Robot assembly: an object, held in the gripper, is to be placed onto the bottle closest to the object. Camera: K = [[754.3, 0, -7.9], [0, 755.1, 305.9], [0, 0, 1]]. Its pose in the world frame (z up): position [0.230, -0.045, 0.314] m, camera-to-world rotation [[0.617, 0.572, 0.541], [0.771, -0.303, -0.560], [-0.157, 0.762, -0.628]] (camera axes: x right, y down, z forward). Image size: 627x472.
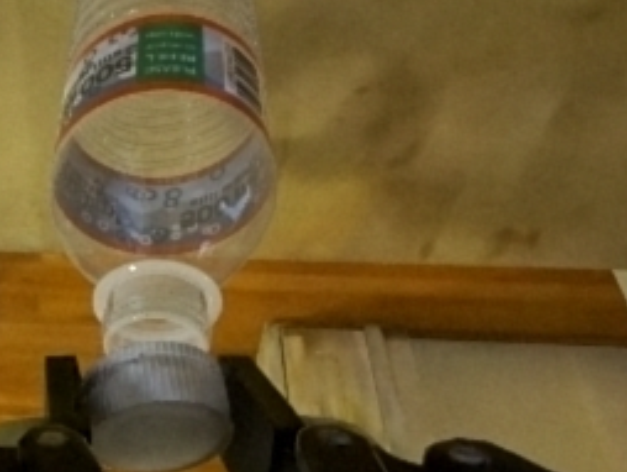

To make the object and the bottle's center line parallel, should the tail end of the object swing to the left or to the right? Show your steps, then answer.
Leading end at [149, 383]
10 mm back along its center line: [156, 422]
If it were straight, that would be at [148, 422]
The difference has a component of 7.9 px to the right
At about 4.91 px/mm, that's 7.9 / 4.91 = 1.6 mm
Its tail end leans asin(1.6 / 10) = 9° that way, so its leading end points to the left
=> Left
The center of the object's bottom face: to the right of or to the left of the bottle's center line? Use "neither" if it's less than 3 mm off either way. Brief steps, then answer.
Leading end at [149, 383], bottle at [155, 348]
Gap along the axis ≈ 18.1 mm
Pushed straight on, it lands at [151, 318]
Its miss has a component of 4.4 px to the left
Scale that way ≈ 4.31 px/mm
Offset = 4.4 / 4.31 = 1.0 mm
=> neither
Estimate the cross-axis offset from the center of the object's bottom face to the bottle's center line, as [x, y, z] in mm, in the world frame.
[10.2, -4.8, 0.0]
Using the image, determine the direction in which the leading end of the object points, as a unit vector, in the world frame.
[-0.07, -0.14, -0.99]
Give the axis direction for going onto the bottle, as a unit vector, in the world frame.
[0.00, 0.00, -1.00]
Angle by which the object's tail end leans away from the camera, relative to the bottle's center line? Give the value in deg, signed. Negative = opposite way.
-1
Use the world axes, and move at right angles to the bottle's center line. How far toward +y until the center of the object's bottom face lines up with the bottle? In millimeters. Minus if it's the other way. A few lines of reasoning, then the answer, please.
Move to the right ≈ 1.0 mm, along [0.51, 0.86, 0.00]
Move further from the camera ≈ 11.3 mm, along [0.86, -0.51, 0.00]
y: 1.0 × 0.86 + 11.3 × -0.51 = -4.9 mm
=> -4.9
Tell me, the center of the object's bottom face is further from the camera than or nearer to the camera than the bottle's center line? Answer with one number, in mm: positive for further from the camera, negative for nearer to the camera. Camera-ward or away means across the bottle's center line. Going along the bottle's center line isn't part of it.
-11.3
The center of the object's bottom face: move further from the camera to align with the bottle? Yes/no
Yes
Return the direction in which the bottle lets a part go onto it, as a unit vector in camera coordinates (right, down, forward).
[0.16, -0.76, 0.63]
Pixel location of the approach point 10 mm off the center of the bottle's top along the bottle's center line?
[154, 382]
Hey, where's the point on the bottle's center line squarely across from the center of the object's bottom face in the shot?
[153, 411]
